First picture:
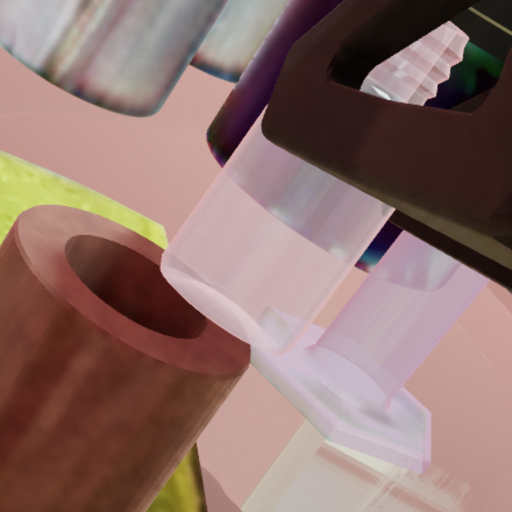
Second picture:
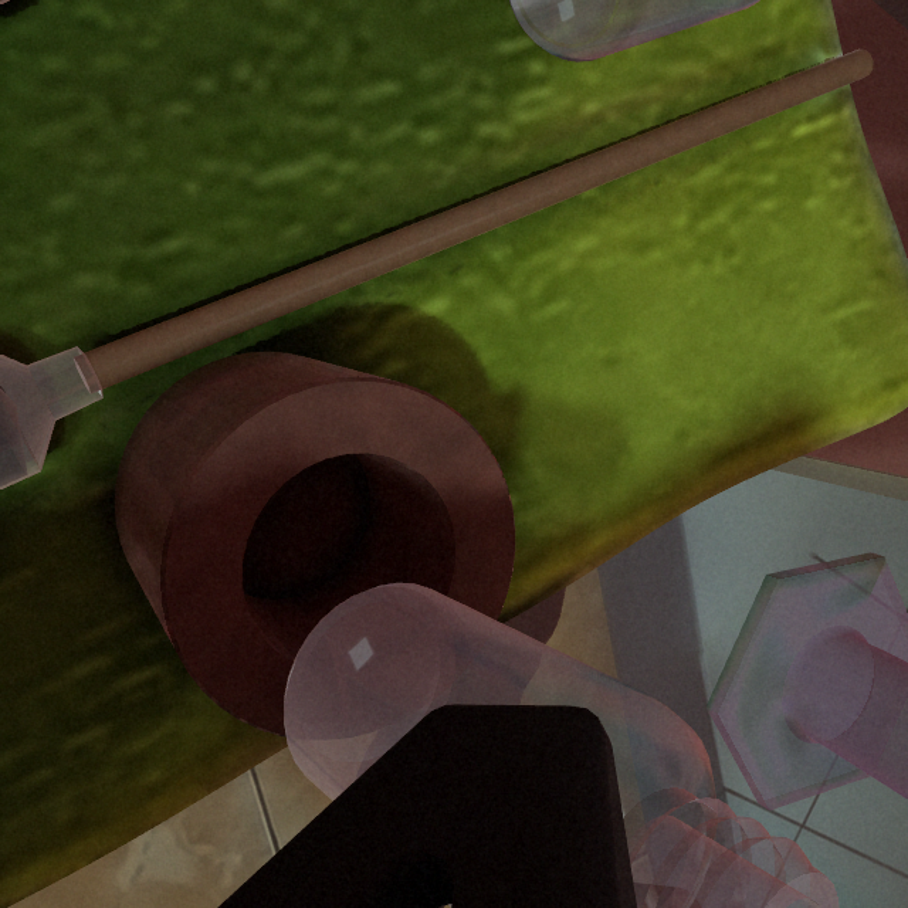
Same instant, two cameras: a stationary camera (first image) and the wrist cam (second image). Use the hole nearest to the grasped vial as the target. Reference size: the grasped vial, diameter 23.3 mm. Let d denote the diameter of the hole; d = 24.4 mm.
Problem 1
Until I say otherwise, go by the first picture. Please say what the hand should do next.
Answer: Tilt the grasped vial's tail end 11° toward the viewer, pivoting on its leading end. Move the grasped vial 12.2 mm to the left. Then push it straight in.

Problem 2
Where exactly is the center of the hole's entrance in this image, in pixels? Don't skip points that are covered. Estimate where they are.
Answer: (136, 285)

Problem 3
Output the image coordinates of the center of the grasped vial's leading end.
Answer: (218, 312)

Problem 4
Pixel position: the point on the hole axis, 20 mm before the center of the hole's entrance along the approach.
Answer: (208, 176)

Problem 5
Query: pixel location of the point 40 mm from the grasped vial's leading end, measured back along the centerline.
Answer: (382, 85)

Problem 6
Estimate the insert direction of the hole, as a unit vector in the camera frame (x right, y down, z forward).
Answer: [-0.50, 0.79, 0.36]

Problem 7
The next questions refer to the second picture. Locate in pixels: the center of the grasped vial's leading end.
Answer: (372, 682)

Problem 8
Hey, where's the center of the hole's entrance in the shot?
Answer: (354, 564)

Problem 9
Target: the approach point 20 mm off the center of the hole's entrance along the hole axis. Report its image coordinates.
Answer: (430, 623)

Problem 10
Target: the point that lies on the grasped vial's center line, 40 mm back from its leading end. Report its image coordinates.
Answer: (651, 869)

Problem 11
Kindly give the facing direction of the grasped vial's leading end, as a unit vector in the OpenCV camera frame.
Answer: [-0.59, -0.17, 0.79]

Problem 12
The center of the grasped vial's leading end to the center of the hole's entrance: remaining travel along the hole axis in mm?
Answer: 3.5 mm

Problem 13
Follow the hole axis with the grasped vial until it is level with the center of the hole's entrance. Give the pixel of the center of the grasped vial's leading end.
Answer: (360, 670)

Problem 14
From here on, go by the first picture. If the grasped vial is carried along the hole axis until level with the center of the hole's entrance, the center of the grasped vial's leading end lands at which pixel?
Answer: (206, 330)

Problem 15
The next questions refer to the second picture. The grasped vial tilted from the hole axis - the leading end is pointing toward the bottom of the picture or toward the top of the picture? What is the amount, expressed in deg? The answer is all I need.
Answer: up, 1°

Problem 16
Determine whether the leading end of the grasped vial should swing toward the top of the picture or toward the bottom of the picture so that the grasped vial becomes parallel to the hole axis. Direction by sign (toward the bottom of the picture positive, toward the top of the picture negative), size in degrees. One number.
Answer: 1

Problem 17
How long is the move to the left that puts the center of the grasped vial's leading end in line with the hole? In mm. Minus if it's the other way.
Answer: 0.5
